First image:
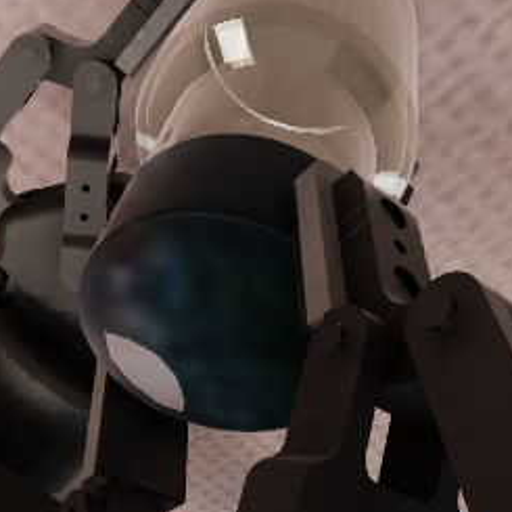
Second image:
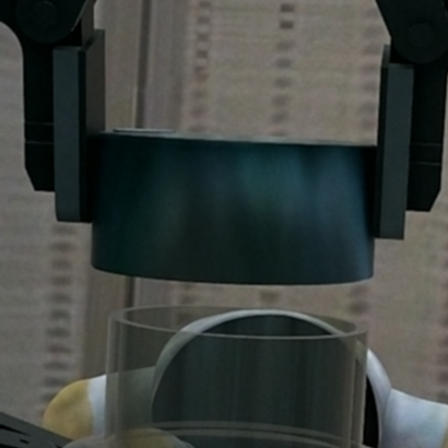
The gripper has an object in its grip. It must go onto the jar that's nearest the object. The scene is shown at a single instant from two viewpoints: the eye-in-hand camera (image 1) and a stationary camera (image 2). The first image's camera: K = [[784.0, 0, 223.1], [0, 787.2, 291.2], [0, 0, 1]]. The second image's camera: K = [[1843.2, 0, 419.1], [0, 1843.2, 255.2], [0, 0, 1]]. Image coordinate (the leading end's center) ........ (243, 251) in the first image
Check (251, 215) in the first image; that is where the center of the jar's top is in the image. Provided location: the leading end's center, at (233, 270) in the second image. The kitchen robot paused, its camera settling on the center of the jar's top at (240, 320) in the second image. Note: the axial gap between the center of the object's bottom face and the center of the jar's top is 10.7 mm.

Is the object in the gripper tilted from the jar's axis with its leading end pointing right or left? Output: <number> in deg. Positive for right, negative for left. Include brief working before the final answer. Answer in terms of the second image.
Leading end at (233, 270)
20 mm back along its center line: (236, 176)
If it were straight, that would be at (238, 176)
The difference has a component of 1.5 px left
At about 4.75 px/mm, that's 1.5 / 4.75 = 0.3 mm
Its back end leans asin(0.3 / 20) = 1° that way, so its leading end points right
Answer: 1
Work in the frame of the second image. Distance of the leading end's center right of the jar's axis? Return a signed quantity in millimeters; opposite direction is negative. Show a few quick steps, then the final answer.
Leading end at (233, 270), jar at (240, 320)
Gap along the axis ≈ 10.7 mm
Pushed straight on, it lands at (230, 320)
Its miss has a component of 10.0 px left
Scale that way ≈ 4.71 px/mm
Offset = 10.0 / 4.71 = 2.1 mm
Answer: -2.1
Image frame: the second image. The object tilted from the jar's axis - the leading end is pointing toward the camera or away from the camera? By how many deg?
0 degrees
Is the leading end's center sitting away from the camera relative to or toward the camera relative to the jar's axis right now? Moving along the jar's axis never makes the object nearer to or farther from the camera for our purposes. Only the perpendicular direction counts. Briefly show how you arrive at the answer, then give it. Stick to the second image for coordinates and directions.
The second image: leading end at (233, 270), jar at (240, 320)
The first image: leading end at (243, 251), jar at (251, 215)
Let g be the gap along the axis, d the offset away from the second image's camera, and s the offset to the right in the second image
s ≈ -2.1 mm
In the second image it looks 10.5 mm out along the axis: 0.99 g + 0.12 d = 10.5
In the first image it looks 0.4 mm across the axis (right is positive): -0.92 d + 0.39 s = 0.4
Solving: g = 10.8 mm, d = -1.3 mm
Answer: Toward
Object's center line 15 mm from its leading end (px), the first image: (231, 293)
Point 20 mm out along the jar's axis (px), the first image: (237, 267)
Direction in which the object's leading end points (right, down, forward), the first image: [0.19, -0.63, 0.75]
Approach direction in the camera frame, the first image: [0.19, -0.62, 0.76]
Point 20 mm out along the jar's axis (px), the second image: (245, 227)
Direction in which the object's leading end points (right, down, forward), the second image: [-0.05, 1.00, 0.08]
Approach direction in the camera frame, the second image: [-0.06, 0.99, 0.08]
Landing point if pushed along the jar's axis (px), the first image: (251, 224)
